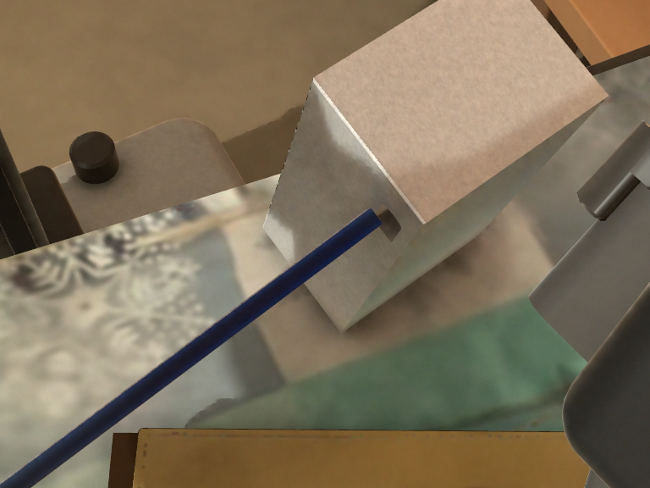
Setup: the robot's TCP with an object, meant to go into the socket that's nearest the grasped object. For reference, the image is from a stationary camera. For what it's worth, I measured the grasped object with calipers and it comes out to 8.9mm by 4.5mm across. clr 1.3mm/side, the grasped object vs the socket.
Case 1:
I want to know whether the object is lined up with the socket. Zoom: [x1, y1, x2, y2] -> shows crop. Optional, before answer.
[270, 170, 450, 350]
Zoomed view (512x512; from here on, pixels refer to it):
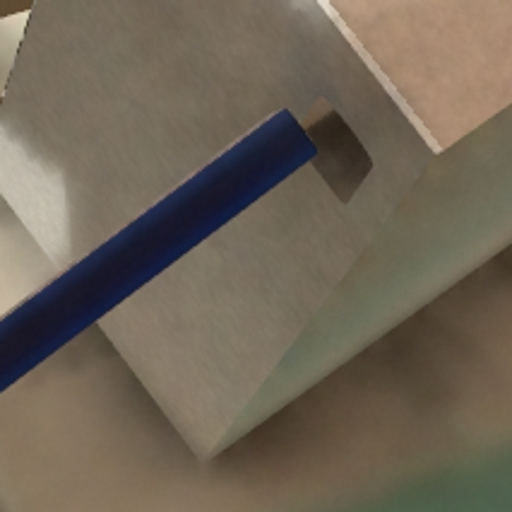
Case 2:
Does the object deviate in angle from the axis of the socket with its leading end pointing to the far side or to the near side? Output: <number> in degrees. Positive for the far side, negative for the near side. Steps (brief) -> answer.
If it were straight, the object would be seen about 69° from end-on
It's seen about 82° from end-on
Its rear end leans 82 - 69 = 13° to the far side, so its leading end points to the near side
Answer: -13
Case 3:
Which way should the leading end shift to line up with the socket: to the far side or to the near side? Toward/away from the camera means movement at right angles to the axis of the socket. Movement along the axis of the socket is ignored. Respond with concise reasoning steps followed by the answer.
Leading end at [296, 131], socket at [333, 150]
Gap along the axis ≈ 3.1 mm
Pushed straight in, it lands at [326, 111]
Its miss has a component of 15.9 px to the near side
Scale that way ≈ 4.56 px/mm
Offset = 15.9 / 4.56 = 3.5 mm
Answer: far side
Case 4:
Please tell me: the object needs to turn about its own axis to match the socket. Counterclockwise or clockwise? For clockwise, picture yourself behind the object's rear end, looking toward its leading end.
counterclockwise
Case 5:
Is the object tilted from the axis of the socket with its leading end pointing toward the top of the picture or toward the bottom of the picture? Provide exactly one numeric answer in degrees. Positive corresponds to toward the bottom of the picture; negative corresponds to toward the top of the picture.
-2
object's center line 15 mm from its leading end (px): [145, 245]
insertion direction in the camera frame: [0.79, -0.53, 0.31]
